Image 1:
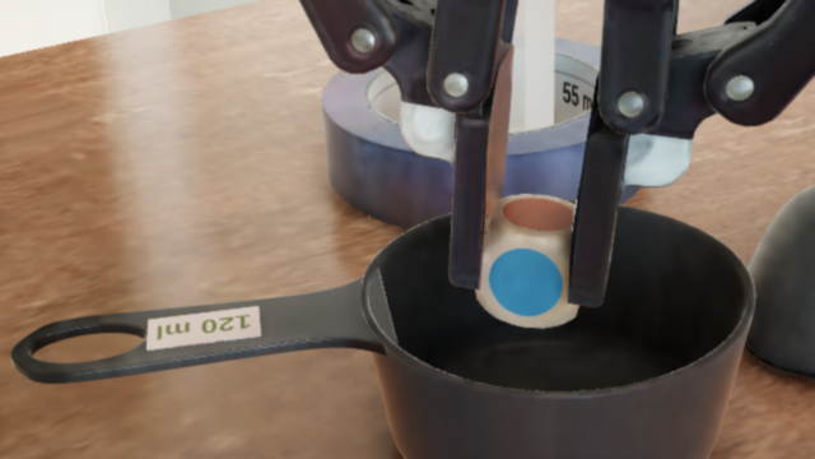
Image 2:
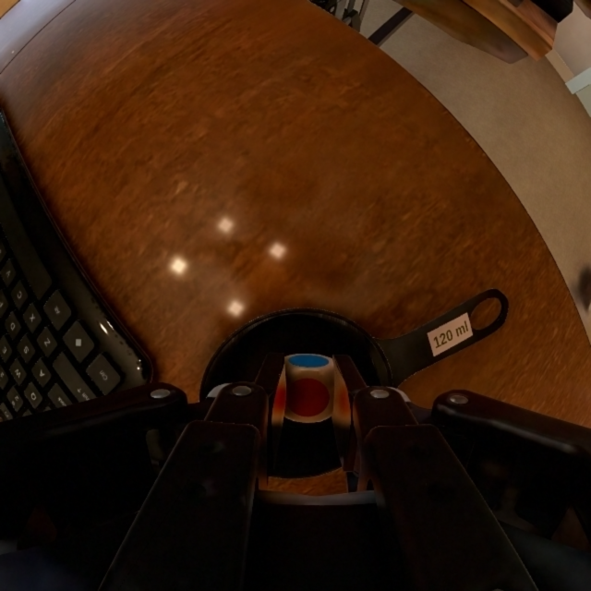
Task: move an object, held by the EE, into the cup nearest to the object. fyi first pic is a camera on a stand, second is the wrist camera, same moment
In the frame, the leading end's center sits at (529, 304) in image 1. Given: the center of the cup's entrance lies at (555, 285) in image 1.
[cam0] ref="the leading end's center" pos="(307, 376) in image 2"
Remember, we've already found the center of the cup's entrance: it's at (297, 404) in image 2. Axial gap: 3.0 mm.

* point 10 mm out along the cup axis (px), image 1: (556, 245)
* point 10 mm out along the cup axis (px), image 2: (298, 413)
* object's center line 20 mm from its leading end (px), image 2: (307, 396)
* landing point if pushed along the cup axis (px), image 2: (306, 374)
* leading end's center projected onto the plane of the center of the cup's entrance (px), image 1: (529, 316)
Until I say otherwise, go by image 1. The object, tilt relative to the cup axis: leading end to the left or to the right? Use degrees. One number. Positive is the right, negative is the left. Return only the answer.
-6
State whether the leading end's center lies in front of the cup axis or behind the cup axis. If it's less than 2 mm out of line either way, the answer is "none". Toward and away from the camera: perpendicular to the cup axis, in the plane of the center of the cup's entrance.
in front
